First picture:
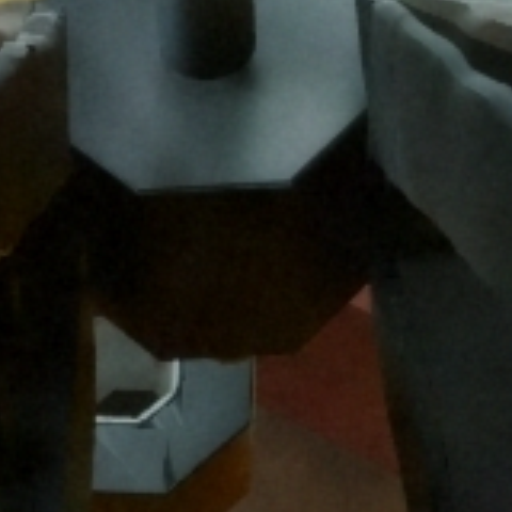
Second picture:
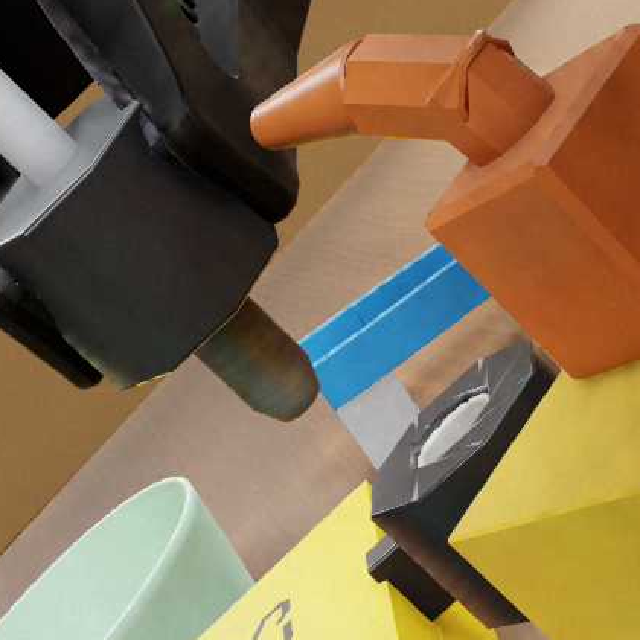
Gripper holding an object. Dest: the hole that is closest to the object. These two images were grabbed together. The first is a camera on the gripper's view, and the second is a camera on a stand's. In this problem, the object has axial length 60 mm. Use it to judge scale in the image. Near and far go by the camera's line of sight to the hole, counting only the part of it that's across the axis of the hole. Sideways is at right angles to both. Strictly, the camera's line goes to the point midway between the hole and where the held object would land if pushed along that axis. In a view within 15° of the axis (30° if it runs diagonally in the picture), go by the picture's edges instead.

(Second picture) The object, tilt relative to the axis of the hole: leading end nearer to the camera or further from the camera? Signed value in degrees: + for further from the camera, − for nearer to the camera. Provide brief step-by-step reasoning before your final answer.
If it were straight, the object would be seen about 77° from end-on
It's seen about 70° from end-on
Its rear end leans 77 - 70 = 7° nearer to the camera, so its leading end points further from the camera
Answer: 7
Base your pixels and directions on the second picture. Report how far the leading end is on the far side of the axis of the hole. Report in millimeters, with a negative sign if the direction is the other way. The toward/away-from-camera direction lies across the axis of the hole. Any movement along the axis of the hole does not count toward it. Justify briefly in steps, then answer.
The second picture: leading end at [302, 403], hole at [449, 427]
The first picture: leading end at [231, 335], hole at [120, 364]
Let g be the gap along the axis, d the offset away from the second picture's camera, and s the offset downward in the second picture
s ≈ 7.6 mm
In the second picture it looks 10.9 mm out along the axis: 0.96 g + 0.28 d - 0.01 s = 10.9
In the first picture it looks 0.5 mm out along the axis: 0.39 g - 0.92 d + 0.03 s = 0.5
Solving: g = 10.3 mm, d = 4.1 mm
Answer: 4.1
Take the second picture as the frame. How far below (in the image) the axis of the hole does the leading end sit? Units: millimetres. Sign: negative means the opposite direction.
7.6
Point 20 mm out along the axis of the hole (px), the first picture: [96, 241]
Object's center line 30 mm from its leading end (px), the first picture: [207, 42]
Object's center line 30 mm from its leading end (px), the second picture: [56, 165]
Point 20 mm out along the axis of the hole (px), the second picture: [290, 269]
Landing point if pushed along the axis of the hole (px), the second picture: [381, 479]
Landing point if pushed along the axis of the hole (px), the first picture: [232, 391]
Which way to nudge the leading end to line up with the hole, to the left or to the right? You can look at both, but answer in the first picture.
Left
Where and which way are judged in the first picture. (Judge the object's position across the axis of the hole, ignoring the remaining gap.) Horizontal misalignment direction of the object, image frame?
right
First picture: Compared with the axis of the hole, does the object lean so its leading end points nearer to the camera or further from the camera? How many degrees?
Nearer, 7 degrees
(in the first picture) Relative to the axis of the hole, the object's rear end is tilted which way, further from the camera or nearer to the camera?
Further
